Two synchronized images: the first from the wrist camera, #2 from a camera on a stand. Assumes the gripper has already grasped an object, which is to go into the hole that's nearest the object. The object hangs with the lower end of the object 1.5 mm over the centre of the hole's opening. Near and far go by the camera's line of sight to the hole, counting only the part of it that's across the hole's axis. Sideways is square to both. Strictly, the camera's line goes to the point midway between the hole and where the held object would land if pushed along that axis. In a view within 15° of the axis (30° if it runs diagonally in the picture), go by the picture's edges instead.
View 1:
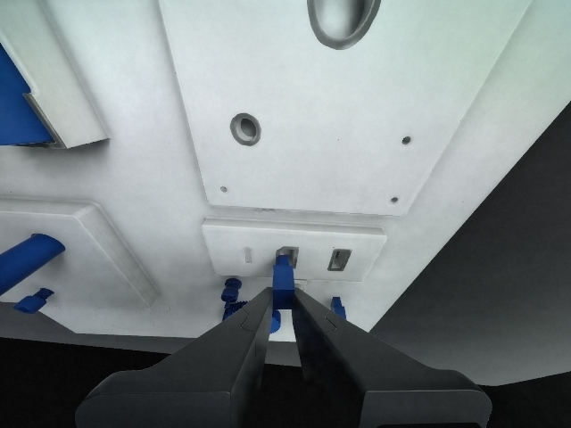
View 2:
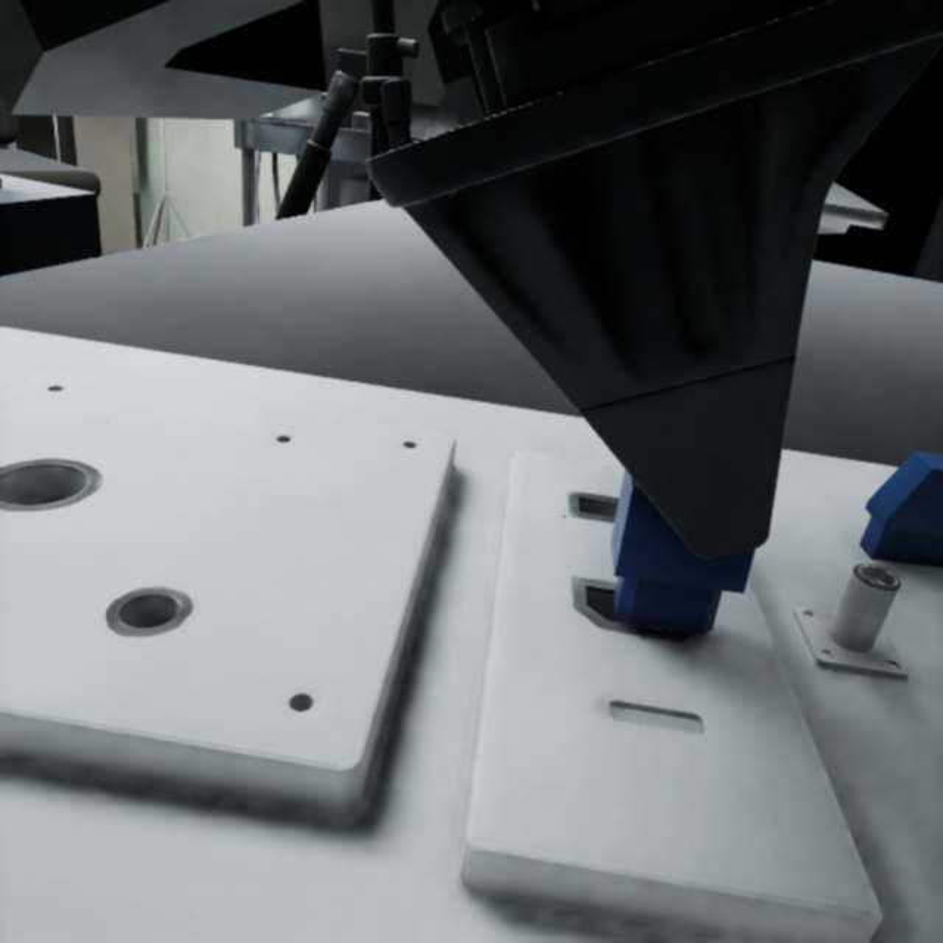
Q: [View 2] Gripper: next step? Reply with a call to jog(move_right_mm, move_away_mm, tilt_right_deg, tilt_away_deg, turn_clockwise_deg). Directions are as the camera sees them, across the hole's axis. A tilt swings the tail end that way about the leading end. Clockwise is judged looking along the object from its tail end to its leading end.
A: jog(-4.7, 2.1, 3, -2, 0)
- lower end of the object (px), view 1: (281, 263)
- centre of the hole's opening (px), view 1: (286, 258)
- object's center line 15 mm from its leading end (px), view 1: (282, 282)
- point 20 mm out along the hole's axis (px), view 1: (286, 284)
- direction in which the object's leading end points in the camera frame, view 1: [-0.04, -0.55, 0.83]
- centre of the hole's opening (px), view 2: (636, 609)
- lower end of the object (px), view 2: (662, 616)
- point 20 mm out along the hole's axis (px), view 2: (662, 514)
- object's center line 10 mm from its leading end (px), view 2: (673, 567)
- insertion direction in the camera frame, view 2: [-0.13, 0.89, 0.44]
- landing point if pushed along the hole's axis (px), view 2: (660, 623)
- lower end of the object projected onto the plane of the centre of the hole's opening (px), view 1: (281, 261)
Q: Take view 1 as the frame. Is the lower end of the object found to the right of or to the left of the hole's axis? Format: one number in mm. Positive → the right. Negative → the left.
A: -3
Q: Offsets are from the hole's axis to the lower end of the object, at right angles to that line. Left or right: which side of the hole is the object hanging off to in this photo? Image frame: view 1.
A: left
